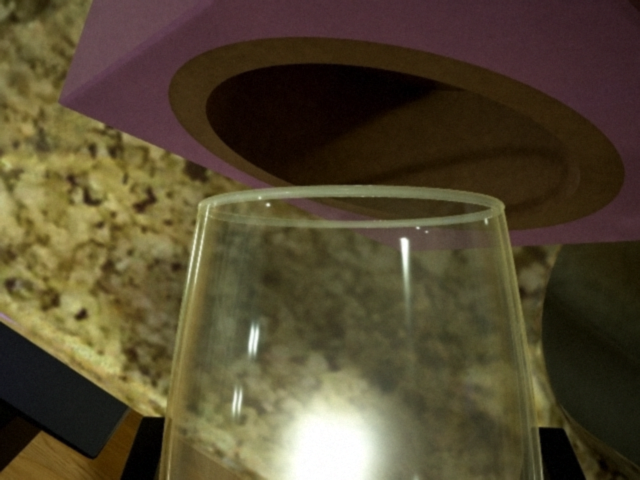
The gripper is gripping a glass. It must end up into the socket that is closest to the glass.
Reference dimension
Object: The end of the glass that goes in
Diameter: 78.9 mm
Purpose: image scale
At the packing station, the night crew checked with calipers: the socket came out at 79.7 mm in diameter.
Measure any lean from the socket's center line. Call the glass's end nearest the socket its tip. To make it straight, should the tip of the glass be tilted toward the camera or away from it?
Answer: The tip should be tilted 10° away from the camera.

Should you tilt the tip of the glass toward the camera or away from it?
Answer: away

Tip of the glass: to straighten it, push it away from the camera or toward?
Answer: Away

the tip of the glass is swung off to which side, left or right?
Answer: left

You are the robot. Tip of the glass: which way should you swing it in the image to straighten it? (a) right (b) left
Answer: a

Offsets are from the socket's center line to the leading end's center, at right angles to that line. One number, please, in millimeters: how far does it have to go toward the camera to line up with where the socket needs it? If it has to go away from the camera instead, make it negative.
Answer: +10.3 mm

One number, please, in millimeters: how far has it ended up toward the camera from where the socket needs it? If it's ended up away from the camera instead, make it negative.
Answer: -10.3 mm

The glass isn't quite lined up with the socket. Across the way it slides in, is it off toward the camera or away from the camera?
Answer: away

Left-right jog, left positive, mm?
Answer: -5.4 mm
